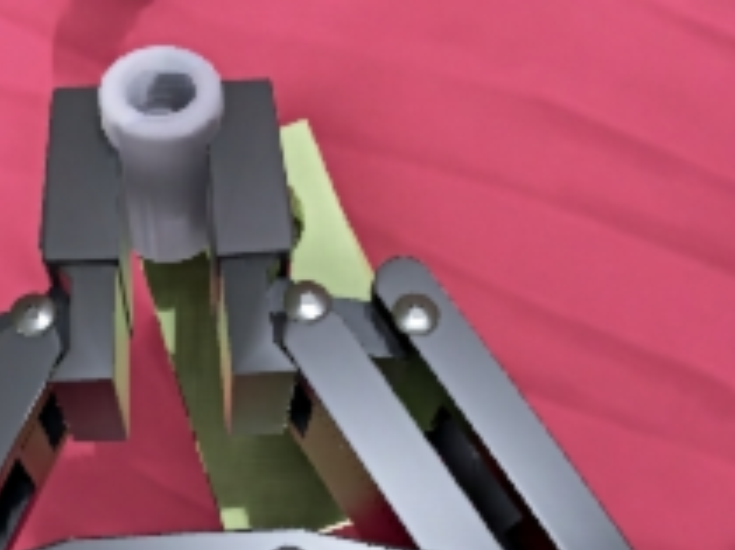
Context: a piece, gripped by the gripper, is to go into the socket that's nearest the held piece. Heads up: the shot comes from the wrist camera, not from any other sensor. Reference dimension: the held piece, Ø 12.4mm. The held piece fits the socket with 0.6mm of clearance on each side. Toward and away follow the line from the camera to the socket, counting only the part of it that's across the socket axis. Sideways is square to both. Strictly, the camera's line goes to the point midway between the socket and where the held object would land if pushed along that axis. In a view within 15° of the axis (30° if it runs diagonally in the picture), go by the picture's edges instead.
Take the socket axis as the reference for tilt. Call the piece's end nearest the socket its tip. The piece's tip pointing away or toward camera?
toward
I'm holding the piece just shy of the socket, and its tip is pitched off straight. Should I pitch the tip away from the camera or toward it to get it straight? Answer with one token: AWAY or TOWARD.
AWAY
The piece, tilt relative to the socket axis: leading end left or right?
left
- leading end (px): (168, 220)
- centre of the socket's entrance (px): (250, 221)
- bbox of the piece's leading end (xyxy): [117, 179, 219, 265]
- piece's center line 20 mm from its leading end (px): (161, 117)
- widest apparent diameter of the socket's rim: 109 px
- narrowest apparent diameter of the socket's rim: 101 px
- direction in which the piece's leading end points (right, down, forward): [-0.02, 0.53, 0.85]
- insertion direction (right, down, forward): [0.16, 0.31, 0.94]
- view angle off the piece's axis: 32 deg
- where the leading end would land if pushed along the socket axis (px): (176, 233)
